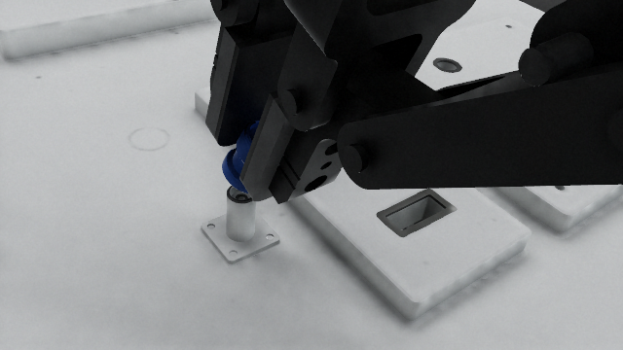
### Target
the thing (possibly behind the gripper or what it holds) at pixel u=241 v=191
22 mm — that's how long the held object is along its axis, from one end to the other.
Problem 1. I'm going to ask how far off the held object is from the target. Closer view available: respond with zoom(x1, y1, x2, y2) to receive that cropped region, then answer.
zoom(200, 130, 300, 230)
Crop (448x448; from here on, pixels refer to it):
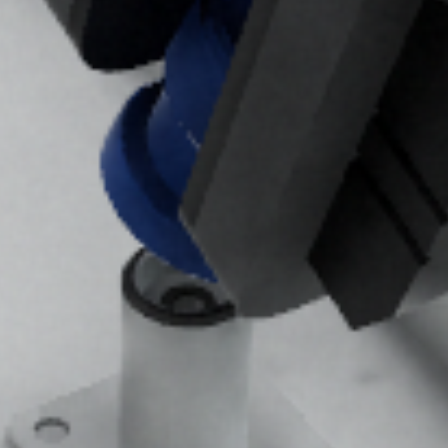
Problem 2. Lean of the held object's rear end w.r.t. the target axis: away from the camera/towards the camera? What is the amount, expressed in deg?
Towards, 10 degrees
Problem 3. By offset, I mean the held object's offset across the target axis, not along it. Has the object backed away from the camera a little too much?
Yes
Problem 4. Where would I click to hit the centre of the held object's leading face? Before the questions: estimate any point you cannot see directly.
(207, 194)
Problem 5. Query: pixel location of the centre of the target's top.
(189, 275)
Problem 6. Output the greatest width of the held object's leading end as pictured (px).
235 px
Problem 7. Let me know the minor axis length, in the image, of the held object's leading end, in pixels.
165 px
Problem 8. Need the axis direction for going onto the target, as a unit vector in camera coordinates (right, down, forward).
[-0.10, 0.77, 0.63]
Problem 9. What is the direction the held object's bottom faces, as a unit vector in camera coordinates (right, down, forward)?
[-0.47, 0.60, 0.65]
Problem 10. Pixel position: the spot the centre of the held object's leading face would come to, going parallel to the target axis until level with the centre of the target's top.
(205, 245)
